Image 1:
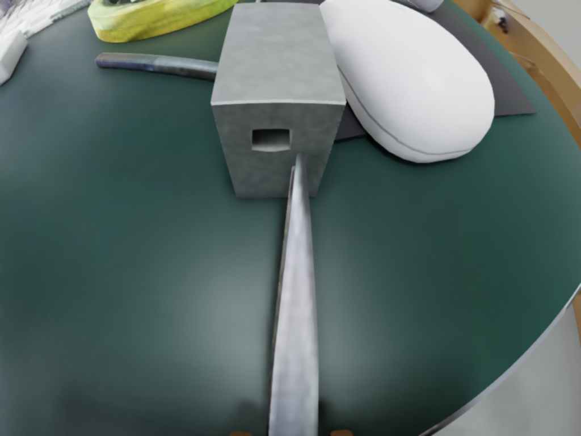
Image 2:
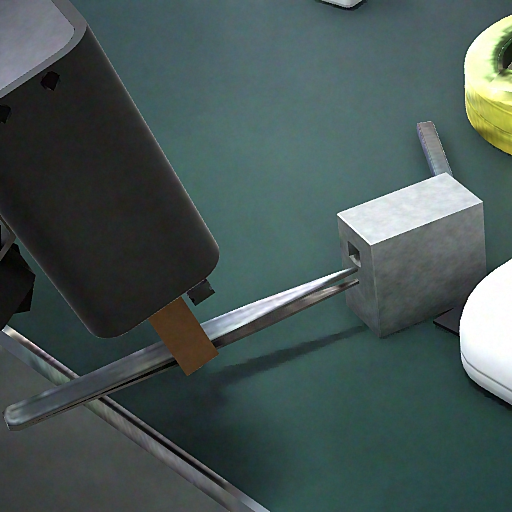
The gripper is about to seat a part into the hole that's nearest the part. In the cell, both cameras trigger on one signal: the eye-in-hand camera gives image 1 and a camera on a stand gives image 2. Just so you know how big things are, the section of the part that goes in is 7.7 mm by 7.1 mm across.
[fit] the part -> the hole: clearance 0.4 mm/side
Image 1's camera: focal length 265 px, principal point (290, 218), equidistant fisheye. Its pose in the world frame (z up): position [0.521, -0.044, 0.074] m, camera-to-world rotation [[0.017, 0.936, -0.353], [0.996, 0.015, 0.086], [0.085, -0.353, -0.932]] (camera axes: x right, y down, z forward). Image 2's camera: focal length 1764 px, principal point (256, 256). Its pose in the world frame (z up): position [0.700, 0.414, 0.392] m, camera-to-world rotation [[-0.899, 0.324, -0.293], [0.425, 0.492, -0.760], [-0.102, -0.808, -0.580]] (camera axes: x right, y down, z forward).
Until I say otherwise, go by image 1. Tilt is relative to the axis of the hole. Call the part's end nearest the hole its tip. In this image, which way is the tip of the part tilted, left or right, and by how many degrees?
Right, 4 degrees

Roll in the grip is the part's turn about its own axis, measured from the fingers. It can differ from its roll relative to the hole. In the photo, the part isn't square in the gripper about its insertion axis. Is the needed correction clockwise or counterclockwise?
Counterclockwise

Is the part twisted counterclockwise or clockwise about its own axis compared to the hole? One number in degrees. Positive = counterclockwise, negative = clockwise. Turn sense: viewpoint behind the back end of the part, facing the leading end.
-6

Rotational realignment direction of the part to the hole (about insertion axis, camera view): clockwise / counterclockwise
counterclockwise

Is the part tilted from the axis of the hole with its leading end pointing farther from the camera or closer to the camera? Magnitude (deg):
closer, 4 degrees

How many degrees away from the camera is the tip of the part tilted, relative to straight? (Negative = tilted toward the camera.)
-4°

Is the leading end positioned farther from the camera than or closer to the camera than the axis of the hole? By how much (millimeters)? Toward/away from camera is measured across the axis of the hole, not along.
farther, 4.7 mm

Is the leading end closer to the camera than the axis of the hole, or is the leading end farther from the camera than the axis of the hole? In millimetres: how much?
farther, 4.7 mm

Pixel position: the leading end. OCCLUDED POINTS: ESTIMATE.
(298, 161)

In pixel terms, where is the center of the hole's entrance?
(271, 140)

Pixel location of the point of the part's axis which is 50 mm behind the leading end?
(292, 398)

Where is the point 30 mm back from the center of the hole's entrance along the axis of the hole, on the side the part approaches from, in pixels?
(274, 288)

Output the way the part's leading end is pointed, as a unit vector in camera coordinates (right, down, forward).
[0.03, -0.96, 0.28]

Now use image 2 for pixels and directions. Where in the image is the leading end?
(357, 274)

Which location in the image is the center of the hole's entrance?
(354, 254)

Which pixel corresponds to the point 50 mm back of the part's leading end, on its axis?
(228, 329)

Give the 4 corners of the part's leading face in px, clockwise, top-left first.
(355, 265), (357, 268), (359, 283), (357, 280)

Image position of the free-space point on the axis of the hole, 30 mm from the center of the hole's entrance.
(278, 283)

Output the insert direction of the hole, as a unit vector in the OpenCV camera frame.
[0.89, -0.34, 0.31]

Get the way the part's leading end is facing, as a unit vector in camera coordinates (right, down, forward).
[0.90, -0.37, 0.22]

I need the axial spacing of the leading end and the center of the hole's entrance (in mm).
2.4 mm

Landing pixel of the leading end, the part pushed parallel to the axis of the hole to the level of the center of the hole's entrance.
(363, 272)

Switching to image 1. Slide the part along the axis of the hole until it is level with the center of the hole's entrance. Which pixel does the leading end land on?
(297, 152)
